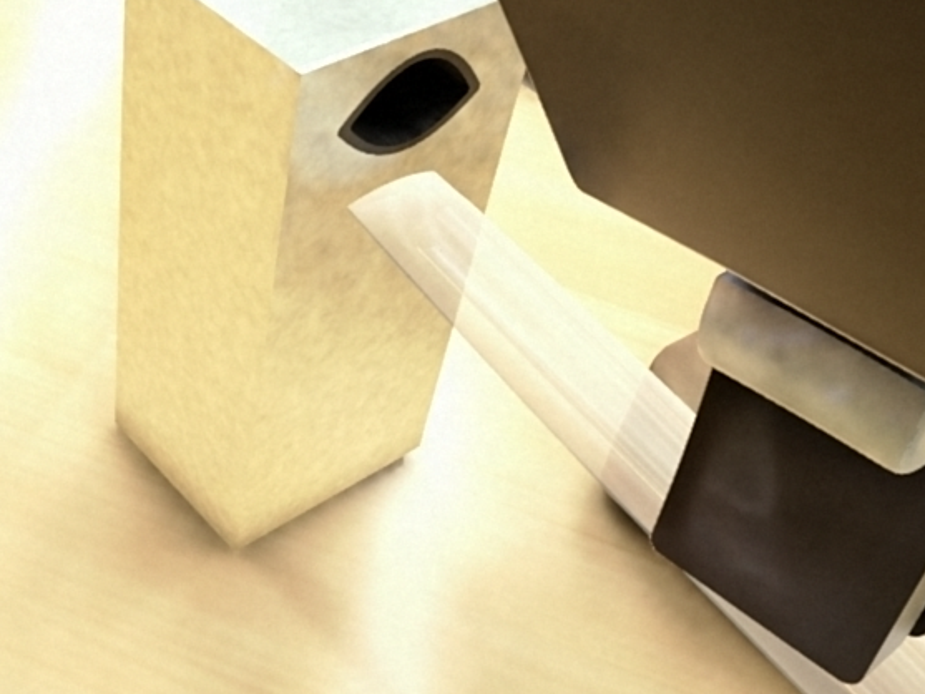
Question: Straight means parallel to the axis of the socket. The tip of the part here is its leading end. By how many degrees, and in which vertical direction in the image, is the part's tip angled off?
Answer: 7° up
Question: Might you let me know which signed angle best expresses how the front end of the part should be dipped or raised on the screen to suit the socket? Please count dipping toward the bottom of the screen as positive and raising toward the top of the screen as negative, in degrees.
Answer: +7°
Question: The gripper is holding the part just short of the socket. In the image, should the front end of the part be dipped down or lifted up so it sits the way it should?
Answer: down
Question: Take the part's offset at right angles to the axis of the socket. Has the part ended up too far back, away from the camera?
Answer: Yes
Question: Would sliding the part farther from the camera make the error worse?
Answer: Yes
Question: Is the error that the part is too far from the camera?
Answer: Yes
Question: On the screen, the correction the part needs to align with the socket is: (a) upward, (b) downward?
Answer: (a) upward
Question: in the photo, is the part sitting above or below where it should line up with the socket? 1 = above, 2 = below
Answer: 2
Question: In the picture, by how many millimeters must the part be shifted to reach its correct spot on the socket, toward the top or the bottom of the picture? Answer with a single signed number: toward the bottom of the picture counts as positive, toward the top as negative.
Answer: -8.5 mm
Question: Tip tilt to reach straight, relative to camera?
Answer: 7° away from the camera.
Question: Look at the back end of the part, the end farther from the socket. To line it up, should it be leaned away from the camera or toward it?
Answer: Toward it
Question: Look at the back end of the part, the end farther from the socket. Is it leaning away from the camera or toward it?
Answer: Away
